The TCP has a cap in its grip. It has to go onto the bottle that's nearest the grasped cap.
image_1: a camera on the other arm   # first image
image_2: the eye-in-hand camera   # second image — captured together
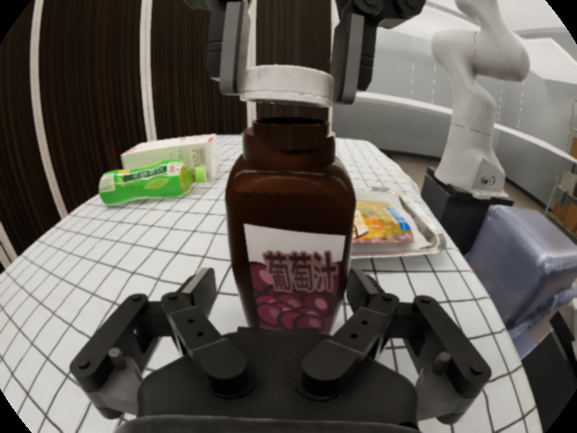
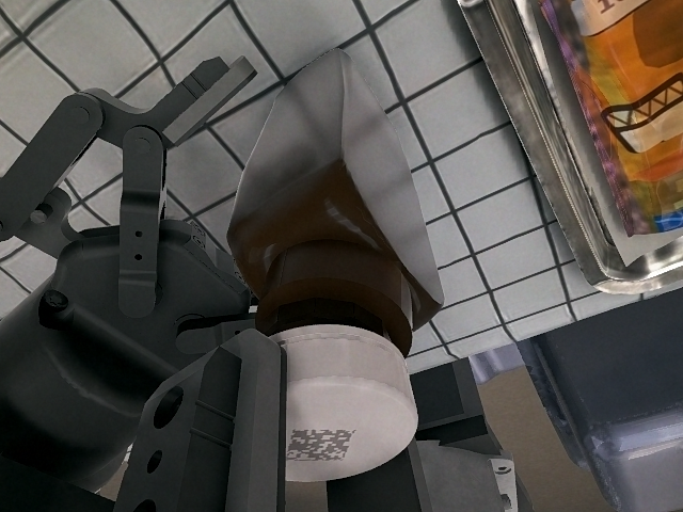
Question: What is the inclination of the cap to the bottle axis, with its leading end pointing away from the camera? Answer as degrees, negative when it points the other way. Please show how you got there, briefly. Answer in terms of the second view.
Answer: Leading end at (319, 383)
10 mm back along its center line: (322, 426)
If it were straight, that would be at (317, 426)
The difference has a component of 0.1 px away from the camera
At about 2.64 px/mm, that's 0.1 / 2.64 = 0.0 mm
Its tail end leans asin(0.0 / 10) = 0° that way
Answer: 0

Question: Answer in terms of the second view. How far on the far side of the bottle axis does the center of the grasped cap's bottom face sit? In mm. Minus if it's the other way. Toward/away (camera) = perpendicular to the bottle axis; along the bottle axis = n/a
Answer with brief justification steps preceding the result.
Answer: The second view: leading end at (319, 383), bottle at (322, 361)
The first view: leading end at (286, 102), bottle at (290, 120)
Let g be the gap along the axis, d the offset away from the second view's camera, and s the offset to the right in the second view
s ≈ -0.3 mm
In the second view it looks 4.7 mm out along the axis: 0.8 g + 0.61 d = 4.7
In the first view it looks 7.8 mm out along the axis: 0.99 g - 0.07 d + 0.09 s = 7.8
Solving: g = 7.7 mm, d = -2.4 mm
Answer: -2.4

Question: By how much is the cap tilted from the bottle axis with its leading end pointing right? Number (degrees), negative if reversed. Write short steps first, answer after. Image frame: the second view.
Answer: Leading end at (319, 383)
10 mm back along its center line: (322, 426)
If it were straight, that would be at (317, 426)
The difference has a component of 5.3 px right
At about 5.0 px/mm, that's 5.3 / 5.0 = 1.1 mm
Its tail end leans asin(1.1 / 10) = 6° that way, so its leading end points left
Answer: -6
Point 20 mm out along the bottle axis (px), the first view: (291, 74)
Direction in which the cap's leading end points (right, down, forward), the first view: [-0.08, 0.90, 0.43]
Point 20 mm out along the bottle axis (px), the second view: (318, 443)
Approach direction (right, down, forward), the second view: [0.00, -0.62, 0.78]
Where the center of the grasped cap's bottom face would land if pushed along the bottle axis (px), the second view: (321, 355)
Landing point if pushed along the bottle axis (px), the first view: (285, 120)

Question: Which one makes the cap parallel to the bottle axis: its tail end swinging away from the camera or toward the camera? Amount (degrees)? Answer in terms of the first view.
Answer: Toward, 5°

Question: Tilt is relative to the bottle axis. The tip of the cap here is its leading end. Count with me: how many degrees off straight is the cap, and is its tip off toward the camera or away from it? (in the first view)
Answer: 5 degrees, toward the camera.

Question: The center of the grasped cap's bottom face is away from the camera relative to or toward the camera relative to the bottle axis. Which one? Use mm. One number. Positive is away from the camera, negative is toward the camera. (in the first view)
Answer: 1.2

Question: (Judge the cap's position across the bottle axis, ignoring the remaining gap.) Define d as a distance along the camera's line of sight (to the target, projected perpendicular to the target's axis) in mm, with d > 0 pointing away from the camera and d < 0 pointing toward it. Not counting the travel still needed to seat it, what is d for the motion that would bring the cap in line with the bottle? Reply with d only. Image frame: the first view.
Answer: -1.2

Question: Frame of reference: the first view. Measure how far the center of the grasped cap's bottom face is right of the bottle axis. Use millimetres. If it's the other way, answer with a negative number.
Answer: -2.0

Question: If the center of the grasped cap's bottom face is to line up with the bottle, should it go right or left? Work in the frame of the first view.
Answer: Right
